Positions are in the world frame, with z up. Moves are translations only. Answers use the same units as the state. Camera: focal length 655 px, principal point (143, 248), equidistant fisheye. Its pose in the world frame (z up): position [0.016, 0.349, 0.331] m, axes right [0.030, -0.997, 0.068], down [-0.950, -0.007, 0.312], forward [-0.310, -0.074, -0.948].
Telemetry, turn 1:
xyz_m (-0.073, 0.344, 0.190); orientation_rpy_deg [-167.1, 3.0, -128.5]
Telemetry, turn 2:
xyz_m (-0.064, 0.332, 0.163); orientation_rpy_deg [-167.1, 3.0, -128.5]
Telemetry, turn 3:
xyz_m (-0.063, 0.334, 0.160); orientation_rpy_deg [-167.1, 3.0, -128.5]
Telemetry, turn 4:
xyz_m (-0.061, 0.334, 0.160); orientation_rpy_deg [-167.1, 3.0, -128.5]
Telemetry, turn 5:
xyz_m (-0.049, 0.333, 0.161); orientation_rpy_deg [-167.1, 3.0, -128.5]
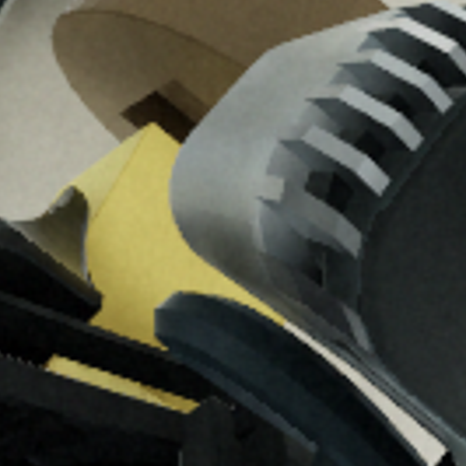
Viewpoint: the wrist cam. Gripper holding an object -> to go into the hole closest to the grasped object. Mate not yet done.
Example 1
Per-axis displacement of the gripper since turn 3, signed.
(0.014, -0.001, 0.001)

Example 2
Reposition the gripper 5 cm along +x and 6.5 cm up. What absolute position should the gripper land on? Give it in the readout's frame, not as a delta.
(0.001, 0.333, 0.226)
